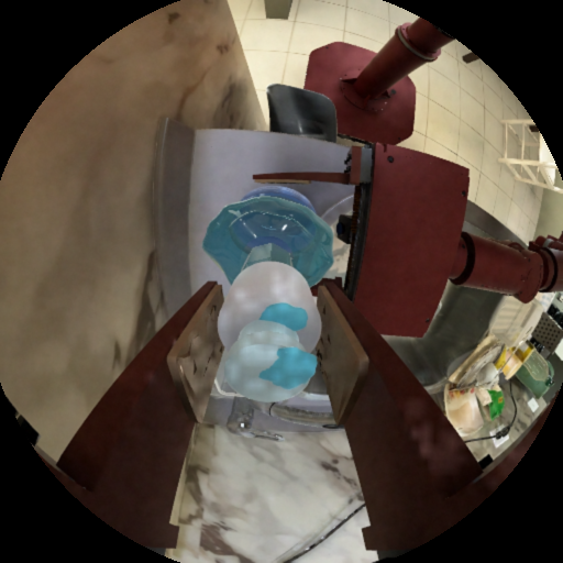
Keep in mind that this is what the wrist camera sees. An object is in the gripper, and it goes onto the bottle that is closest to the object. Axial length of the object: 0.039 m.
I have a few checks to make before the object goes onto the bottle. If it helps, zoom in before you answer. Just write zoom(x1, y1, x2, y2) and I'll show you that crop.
zoom(210, 230, 430, 450)
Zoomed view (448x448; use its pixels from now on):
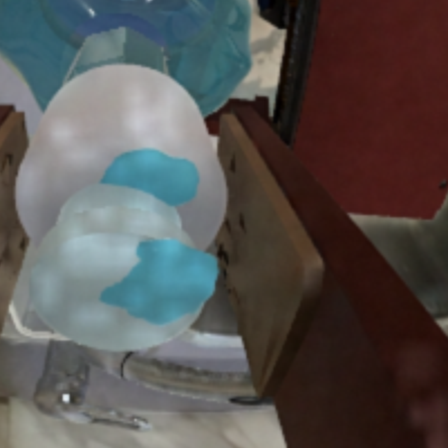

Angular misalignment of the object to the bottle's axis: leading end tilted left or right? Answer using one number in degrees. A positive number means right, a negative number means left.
-1

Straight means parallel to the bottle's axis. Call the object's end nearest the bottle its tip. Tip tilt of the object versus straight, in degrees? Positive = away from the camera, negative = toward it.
+7°

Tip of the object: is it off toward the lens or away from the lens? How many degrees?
Away from the lens, 7°
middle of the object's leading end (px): [122, 145]
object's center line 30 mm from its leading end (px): [119, 253]
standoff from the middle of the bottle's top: 11.9 mm
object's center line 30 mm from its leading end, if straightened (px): [111, 272]
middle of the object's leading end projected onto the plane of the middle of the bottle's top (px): [125, 114]
